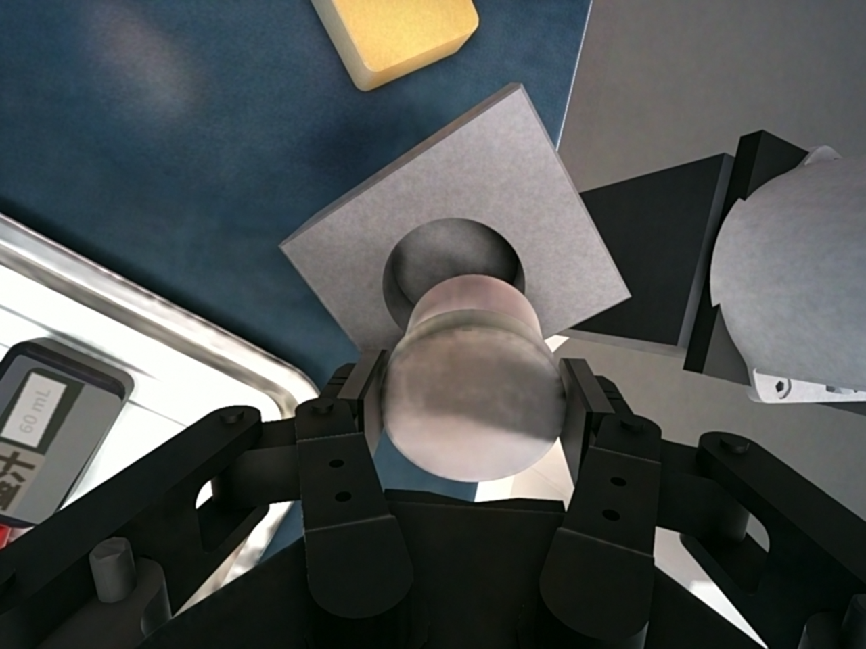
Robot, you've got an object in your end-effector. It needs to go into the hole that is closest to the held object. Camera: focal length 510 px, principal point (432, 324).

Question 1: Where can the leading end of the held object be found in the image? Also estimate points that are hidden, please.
(473, 333)
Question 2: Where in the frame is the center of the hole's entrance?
(453, 288)
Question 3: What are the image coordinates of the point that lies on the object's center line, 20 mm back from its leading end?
(472, 360)
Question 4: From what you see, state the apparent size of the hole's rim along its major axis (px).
143 px
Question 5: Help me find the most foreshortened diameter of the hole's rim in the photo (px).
132 px
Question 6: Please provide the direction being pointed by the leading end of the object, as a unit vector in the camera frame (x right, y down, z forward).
[0.08, -0.43, 0.90]
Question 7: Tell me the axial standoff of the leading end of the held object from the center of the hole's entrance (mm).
9 mm
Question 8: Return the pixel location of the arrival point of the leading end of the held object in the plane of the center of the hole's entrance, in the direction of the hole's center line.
(473, 322)
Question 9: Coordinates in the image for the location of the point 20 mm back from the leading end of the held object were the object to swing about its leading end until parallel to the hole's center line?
(473, 360)
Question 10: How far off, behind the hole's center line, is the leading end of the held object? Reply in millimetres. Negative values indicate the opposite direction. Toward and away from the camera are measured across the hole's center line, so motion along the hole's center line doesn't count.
14
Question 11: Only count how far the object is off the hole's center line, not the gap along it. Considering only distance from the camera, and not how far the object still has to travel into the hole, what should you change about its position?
Move it closer to the camera
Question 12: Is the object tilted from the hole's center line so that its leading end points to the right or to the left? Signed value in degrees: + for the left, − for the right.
-1
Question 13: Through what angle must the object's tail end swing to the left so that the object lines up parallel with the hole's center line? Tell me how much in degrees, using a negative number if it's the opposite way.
-1
